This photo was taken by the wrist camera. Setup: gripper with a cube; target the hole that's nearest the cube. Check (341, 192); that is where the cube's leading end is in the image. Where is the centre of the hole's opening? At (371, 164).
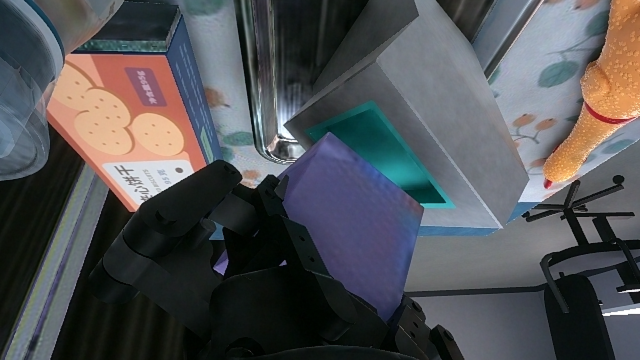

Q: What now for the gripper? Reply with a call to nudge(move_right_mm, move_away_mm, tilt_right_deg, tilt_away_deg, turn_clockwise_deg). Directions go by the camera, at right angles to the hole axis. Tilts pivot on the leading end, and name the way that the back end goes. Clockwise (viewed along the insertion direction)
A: nudge(3.1, -4.5, -11, 14, 9)
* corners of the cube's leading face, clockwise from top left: (324, 125), (425, 207), (354, 239), (273, 180)
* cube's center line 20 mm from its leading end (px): (329, 217)
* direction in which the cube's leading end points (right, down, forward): [0.38, -0.69, 0.61]
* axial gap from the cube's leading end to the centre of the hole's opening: 25.7 mm
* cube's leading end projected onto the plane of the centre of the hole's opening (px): (365, 164)
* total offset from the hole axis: 5.4 mm
